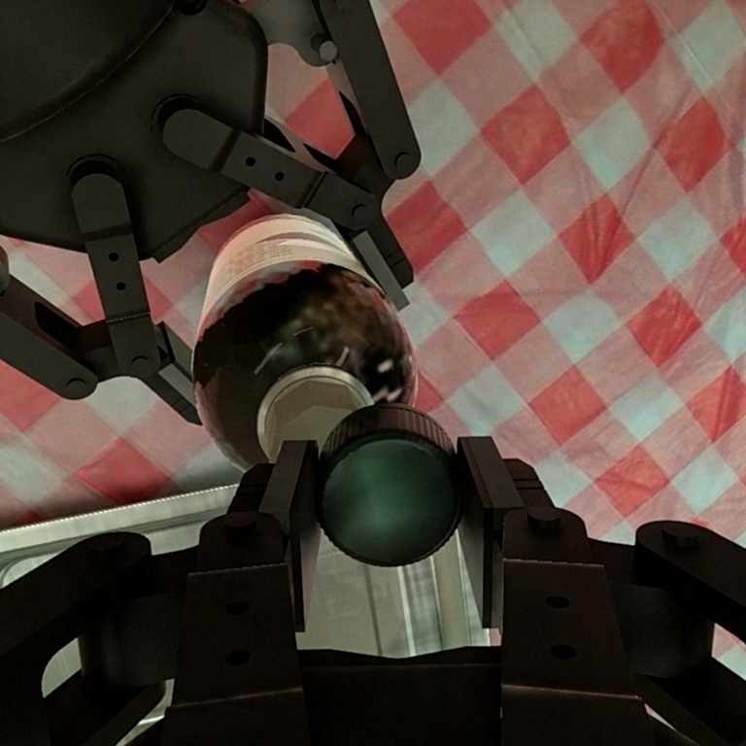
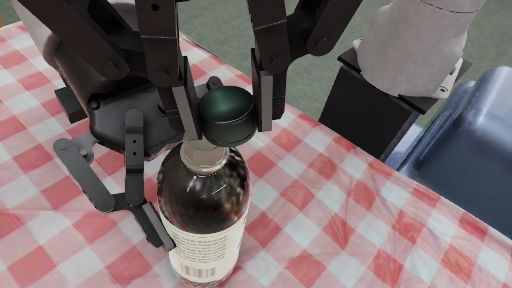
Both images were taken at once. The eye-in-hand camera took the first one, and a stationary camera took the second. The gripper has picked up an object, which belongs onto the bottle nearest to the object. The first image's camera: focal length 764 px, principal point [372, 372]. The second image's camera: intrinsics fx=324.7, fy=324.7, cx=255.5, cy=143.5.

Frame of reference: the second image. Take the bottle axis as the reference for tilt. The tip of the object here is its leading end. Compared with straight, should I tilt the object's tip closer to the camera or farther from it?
Farther from the camera.
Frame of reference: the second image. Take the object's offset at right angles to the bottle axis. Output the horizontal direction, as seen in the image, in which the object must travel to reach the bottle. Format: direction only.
left
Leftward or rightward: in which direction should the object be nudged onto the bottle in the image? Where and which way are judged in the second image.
Leftward
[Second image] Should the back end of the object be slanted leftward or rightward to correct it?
It should be slanted rightward.
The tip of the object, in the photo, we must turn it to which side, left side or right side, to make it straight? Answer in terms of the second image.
left
